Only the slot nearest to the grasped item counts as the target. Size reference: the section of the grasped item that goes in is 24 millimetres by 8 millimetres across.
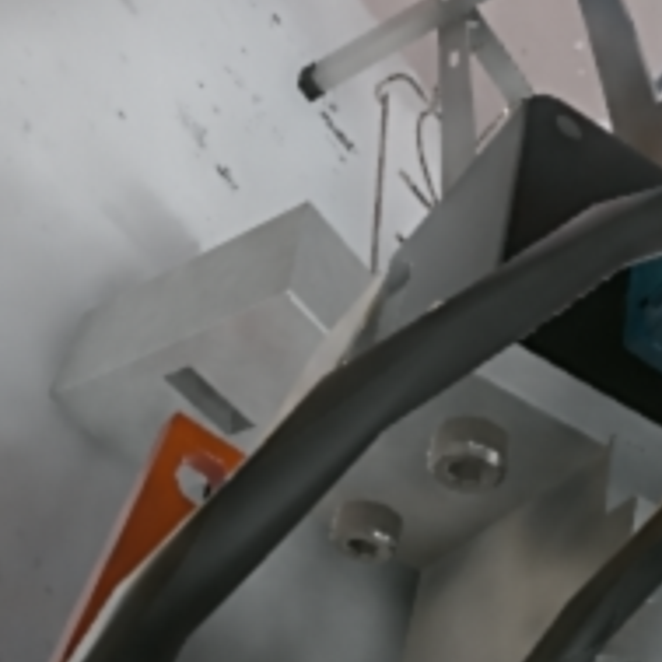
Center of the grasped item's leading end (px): [212, 444]
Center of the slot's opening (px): [209, 402]
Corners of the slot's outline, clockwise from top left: [161, 377], [189, 365], [256, 426], [228, 436]
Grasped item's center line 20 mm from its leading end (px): [185, 509]
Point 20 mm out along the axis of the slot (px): [191, 467]
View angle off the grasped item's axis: 53 deg
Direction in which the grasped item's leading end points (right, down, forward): [0.24, -0.51, 0.83]
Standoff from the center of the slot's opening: 11.6 mm
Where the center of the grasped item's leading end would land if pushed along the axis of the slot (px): [222, 407]
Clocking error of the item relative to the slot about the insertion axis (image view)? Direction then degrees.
CCW 18 deg
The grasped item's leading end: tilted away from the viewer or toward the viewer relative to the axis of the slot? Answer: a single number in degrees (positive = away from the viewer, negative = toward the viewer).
2
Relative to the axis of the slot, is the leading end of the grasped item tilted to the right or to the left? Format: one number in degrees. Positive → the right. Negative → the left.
7
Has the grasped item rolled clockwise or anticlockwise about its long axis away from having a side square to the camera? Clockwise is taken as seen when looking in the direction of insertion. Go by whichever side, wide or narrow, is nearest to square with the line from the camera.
Clockwise
